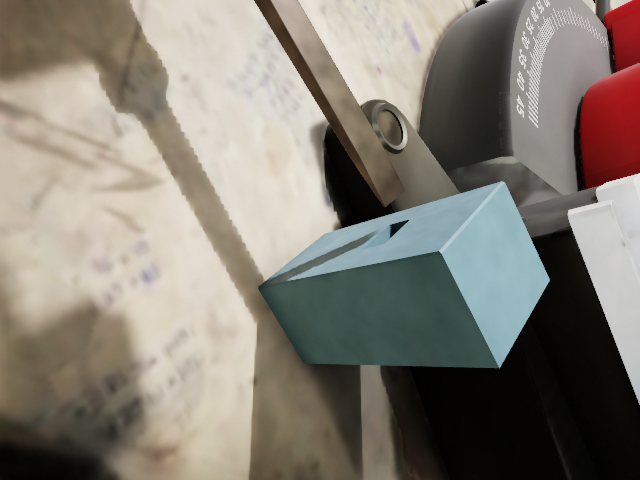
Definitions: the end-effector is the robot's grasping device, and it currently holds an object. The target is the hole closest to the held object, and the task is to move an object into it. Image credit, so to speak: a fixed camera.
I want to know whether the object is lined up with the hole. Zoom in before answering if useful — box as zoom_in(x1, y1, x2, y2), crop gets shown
zoom_in(290, 60, 500, 270)
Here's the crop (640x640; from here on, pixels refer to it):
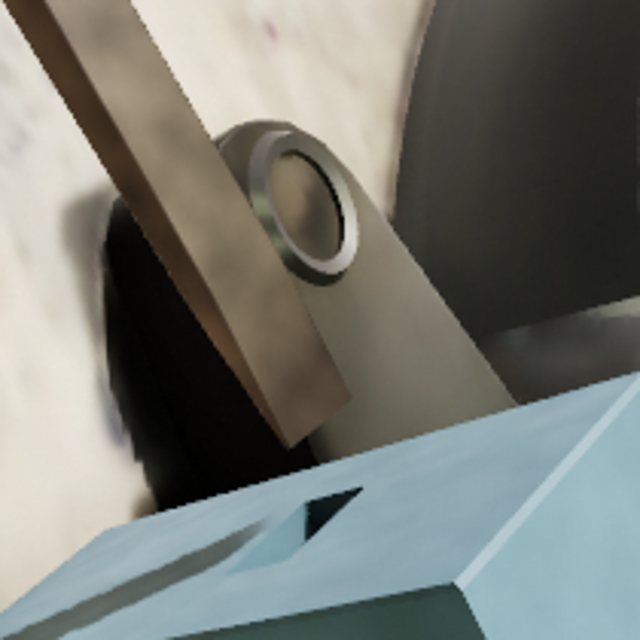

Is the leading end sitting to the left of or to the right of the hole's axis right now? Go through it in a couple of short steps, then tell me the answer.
Leading end at (320, 423), hole at (296, 530)
Gap along the axis ≈ 6.9 mm
Pushed straight in, it lands at (353, 487)
Its miss has a component of 70.4 px right
Scale that way ≈ 10.85 px/mm
Offset = 70.4 / 10.85 = 6.5 mm
=> Right

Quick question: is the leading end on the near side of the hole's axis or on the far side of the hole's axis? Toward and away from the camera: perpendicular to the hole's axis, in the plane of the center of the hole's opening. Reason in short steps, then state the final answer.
Leading end at (320, 423), hole at (296, 530)
Gap along the axis ≈ 6.9 mm
Pushed straight in, it lands at (353, 487)
Its miss has a component of 11.3 px to the far side
Scale that way ≈ 2.7 px/mm
Offset = 11.3 / 2.7 = 4.2 mm
=> Far side

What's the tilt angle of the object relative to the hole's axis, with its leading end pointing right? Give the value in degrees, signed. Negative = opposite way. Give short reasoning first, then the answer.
Leading end at (320, 423)
30 mm back along its center line: (151, 142)
If it were straight, that would be at (169, 131)
The difference has a component of 20.3 px left
At about 11.3 px/mm, that's 20.3 / 11.3 = 1.8 mm
Its tail end leans asin(1.8 / 30) = 3° that way, so its leading end points right
=> 3

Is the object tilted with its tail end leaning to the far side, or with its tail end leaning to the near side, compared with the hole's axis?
Far side

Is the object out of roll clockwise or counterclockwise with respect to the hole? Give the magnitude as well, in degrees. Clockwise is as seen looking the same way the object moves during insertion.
Clockwise, 6°

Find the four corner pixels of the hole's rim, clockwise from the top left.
(223, 576), (304, 501), (367, 484), (286, 561)

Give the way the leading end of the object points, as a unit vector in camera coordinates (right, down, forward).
[0.53, 0.84, 0.14]

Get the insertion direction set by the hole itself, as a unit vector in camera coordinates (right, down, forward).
[0.48, 0.85, 0.20]
